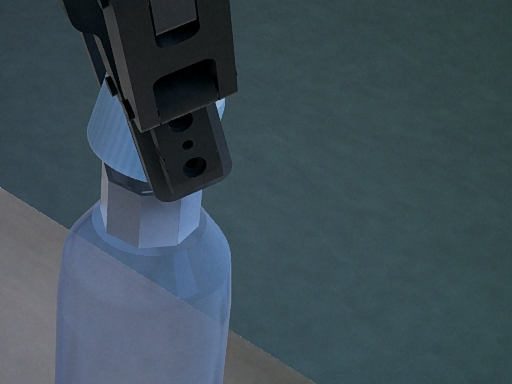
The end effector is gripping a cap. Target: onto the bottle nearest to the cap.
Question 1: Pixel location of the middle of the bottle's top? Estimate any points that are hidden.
(152, 165)

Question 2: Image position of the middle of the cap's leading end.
(146, 148)

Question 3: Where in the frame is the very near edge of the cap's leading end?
(144, 183)

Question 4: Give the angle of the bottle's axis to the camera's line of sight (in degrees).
53.3

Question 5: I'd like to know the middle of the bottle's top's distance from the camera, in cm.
40.3 cm

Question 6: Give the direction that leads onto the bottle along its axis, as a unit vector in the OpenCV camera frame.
[-0.10, 0.79, 0.61]

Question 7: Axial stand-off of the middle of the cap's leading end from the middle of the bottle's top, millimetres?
6.5 mm

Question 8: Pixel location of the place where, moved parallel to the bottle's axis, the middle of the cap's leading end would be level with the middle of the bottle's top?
(144, 167)

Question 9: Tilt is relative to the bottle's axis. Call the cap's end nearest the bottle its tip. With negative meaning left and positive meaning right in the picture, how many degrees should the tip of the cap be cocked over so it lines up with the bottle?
12.8°

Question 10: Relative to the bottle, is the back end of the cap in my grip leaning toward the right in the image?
Yes

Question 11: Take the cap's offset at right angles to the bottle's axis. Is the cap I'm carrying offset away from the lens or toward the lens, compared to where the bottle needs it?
It's offset toward the lens.

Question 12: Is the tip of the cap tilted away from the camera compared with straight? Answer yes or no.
no
